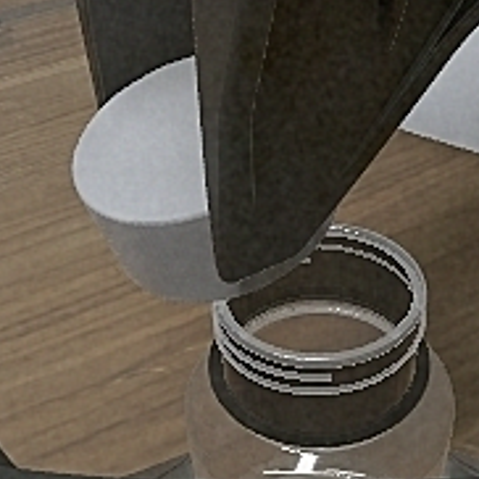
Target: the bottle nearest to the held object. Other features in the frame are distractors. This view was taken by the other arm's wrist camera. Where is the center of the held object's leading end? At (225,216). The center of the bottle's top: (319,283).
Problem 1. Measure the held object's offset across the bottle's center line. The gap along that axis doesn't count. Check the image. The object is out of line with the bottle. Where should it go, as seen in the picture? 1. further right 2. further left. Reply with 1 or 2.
1

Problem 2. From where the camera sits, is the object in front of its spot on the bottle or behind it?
behind

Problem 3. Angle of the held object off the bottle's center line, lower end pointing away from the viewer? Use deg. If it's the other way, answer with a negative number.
9

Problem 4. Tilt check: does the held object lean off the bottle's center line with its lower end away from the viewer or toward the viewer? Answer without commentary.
Away

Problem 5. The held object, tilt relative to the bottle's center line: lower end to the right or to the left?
Right
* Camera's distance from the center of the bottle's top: 12.7 cm
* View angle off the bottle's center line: 48°
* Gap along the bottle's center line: 7 mm
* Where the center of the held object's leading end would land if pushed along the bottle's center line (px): (228,251)
